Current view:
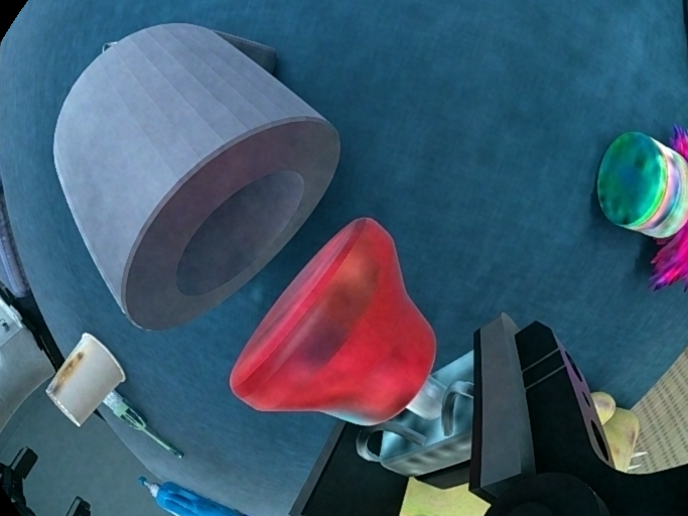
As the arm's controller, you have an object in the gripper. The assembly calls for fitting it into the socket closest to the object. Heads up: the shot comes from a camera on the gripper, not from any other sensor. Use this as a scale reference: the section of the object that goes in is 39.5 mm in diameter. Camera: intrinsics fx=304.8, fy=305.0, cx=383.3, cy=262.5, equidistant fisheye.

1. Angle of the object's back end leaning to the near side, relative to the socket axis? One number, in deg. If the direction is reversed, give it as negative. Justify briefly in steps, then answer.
Leading end at (290, 295)
50 mm back along its center line: (463, 421)
If it were straight, that would be at (476, 459)
The difference has a component of 28.4 px to the far side
At about 2.4 px/mm, that's 28.4 / 2.4 = 11.8 mm
Its back end leans asin(11.8 / 50) = 14° that way, so its leading end points to the near side
Answer: -14
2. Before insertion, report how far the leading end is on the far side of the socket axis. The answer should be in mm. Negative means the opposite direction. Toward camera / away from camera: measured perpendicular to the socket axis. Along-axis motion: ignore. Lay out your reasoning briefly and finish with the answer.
Leading end at (290, 295), socket at (243, 237)
Gap along the axis ≈ 20.7 mm
Pushed straight in, it lands at (219, 217)
Its miss has a component of 31.0 px to the near side
Scale that way ≈ 1.85 px/mm
Offset = 31.0 / 1.85 = 16.8 mm
Answer: -16.8
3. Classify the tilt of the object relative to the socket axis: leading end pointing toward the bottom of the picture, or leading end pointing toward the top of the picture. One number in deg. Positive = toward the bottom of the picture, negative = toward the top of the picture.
+6
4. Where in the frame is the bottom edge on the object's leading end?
(226, 378)
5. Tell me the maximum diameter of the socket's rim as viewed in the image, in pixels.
167
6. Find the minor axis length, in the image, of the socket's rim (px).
64
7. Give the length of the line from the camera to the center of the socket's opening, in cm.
7.7 cm
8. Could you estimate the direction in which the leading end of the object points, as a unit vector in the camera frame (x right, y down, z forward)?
[-0.72, -0.65, -0.26]
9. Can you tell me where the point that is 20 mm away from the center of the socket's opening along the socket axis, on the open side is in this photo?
(299, 296)
